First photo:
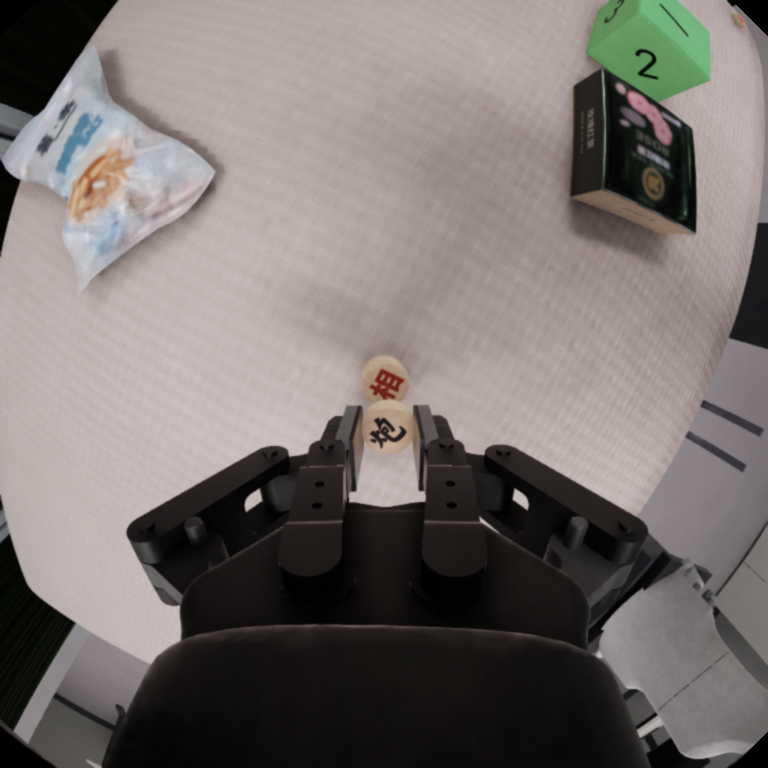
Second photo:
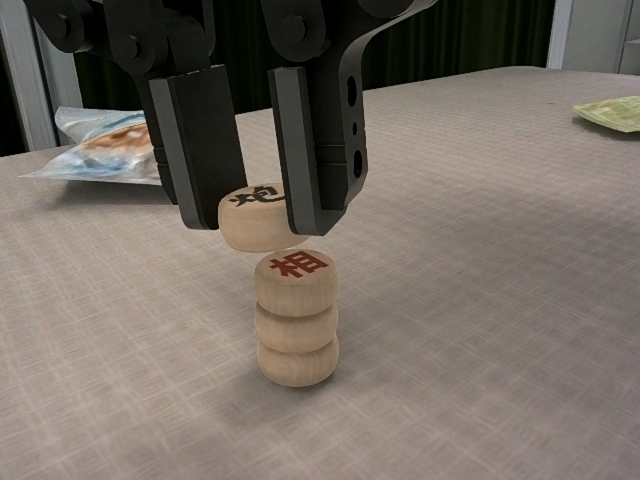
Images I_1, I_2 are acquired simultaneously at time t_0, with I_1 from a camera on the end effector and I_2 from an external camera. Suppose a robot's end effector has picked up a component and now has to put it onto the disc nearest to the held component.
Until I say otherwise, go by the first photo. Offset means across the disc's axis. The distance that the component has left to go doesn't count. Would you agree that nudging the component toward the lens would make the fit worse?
No

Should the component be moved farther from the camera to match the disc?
No

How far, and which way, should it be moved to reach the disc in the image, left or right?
3.4 mm right

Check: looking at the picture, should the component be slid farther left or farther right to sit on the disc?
Farther right

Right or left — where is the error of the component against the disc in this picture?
Left

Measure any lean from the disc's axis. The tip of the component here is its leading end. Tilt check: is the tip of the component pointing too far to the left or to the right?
right

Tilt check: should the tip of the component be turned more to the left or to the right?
left

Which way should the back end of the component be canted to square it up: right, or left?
It should be canted right.
